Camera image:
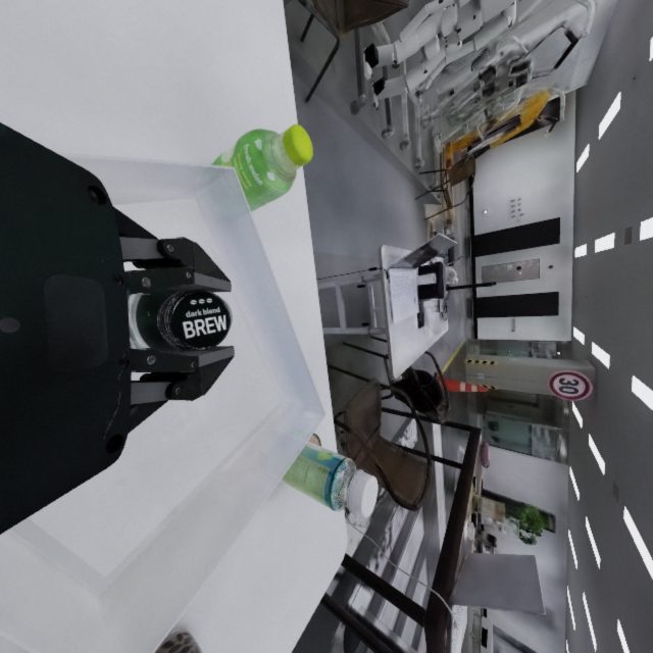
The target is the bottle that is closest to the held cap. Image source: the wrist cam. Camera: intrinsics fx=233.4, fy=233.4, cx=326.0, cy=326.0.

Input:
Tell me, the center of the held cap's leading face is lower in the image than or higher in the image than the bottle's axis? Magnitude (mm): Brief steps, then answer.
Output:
Leading end at [190, 320], bottle at [210, 317]
Gap along the axis ≈ 3.0 mm
Pushed straight on, it lands at [188, 320]
Its miss has a component of 1.9 px toward the bottom of the picture
Scale that way ≈ 1.46 px/mm
Offset = 1.9 / 1.46 = 1.3 mm
Answer: 1.3 mm lower
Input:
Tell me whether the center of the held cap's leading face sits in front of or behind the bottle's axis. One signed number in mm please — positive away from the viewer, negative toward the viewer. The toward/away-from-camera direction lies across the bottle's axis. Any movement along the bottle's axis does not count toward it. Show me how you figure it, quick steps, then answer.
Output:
Leading end at [190, 320], bottle at [210, 317]
Gap along the axis ≈ 3.0 mm
Pushed straight on, it lands at [188, 320]
Its miss has a component of 22.6 px toward the viewer
Scale that way ≈ 1.51 px/mm
Offset = 22.6 / 1.51 = 15.0 mm
Answer: -15.0
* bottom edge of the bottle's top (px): [213, 340]
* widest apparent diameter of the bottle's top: 48 px
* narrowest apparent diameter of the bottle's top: 46 px
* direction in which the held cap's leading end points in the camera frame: [-0.81, 0.00, 0.59]
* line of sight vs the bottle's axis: 26°
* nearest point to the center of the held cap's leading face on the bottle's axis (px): [212, 316]
